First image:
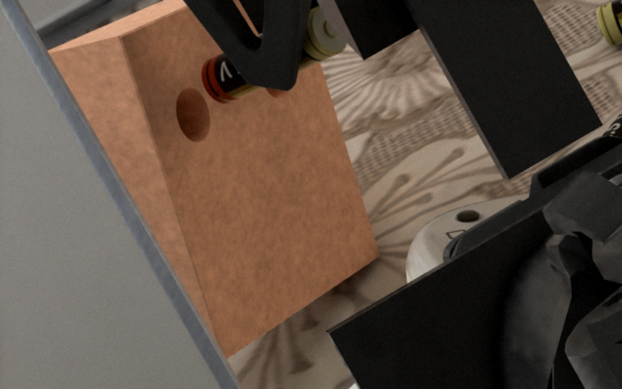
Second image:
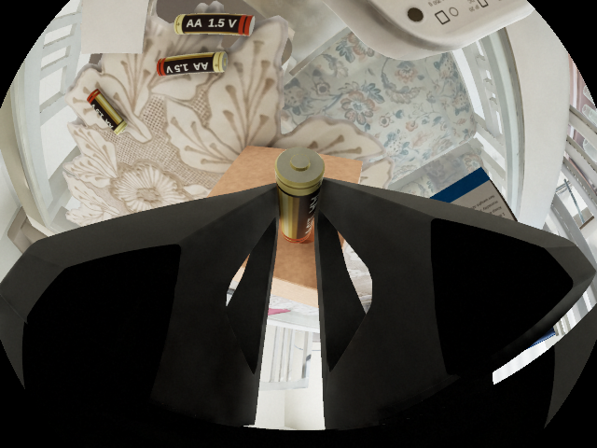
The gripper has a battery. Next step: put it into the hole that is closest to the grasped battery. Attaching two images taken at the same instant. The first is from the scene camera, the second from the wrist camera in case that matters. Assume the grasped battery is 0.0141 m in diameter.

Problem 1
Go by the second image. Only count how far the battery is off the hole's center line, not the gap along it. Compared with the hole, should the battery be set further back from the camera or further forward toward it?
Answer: Further back
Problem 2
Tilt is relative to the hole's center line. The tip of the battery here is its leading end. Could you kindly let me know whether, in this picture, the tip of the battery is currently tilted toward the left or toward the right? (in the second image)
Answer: The tip is tilted toward the left.
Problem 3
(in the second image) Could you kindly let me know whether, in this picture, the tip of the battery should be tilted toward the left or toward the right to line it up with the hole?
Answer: The tip should be tilted toward the right.
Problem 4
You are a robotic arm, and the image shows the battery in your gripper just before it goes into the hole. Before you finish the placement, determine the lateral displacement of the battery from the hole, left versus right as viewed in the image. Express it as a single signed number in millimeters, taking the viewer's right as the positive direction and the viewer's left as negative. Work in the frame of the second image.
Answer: -4.5 mm
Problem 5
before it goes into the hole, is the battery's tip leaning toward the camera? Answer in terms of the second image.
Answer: no
